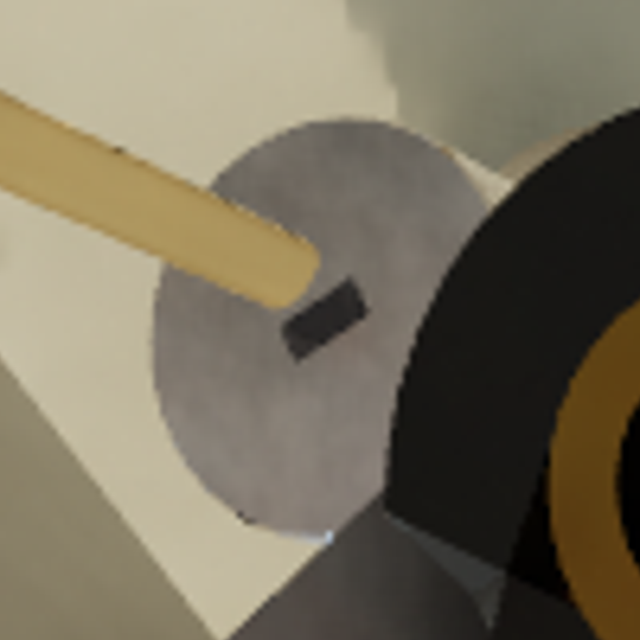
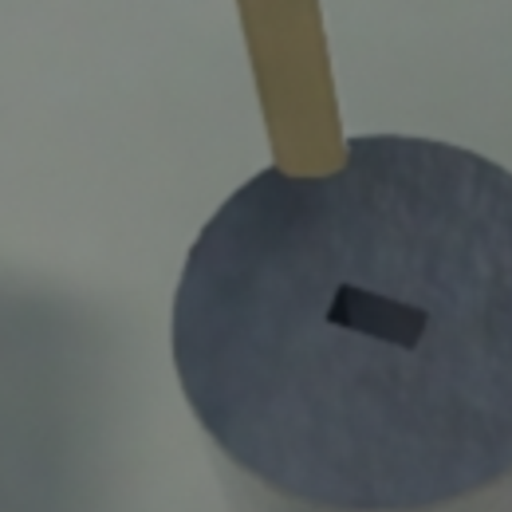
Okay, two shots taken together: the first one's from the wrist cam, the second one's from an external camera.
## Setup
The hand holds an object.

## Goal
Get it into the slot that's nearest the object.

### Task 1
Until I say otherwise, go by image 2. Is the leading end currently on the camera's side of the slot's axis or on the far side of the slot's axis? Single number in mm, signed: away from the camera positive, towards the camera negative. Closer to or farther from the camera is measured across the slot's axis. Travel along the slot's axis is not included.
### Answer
5.4
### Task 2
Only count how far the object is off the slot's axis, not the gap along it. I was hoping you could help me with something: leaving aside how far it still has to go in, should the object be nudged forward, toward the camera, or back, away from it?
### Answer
forward
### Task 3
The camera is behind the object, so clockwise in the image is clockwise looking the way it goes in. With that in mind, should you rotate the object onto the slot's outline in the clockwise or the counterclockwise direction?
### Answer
Rotate it in the clockwise direction.
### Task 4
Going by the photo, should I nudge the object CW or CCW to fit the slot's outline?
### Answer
Nudge it 25° CW.
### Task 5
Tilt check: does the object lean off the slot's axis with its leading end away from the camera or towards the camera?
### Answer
Towards
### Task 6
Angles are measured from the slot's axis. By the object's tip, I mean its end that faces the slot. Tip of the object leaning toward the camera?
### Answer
Yes
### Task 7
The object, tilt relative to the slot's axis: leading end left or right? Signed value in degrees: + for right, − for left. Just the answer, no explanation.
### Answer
1
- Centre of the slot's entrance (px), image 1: (324, 320)
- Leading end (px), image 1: (302, 280)
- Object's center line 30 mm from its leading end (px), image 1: (58, 166)
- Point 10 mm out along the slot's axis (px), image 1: (251, 290)
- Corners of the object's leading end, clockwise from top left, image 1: (315, 245), (328, 255), (290, 315), (277, 304)
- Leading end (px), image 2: (314, 169)
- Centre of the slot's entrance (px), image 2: (377, 316)
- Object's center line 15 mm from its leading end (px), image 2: (290, 54)
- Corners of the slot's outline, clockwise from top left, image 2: (341, 282), (430, 312), (414, 350), (324, 319)
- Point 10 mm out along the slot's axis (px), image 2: (370, 258)
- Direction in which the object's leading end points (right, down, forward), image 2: [0.25, 0.42, 0.87]
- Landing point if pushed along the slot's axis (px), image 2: (327, 253)
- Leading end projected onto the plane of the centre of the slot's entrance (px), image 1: (401, 322)
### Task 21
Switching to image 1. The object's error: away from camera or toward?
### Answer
Toward the camera.
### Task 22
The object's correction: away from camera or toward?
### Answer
Away from the camera.
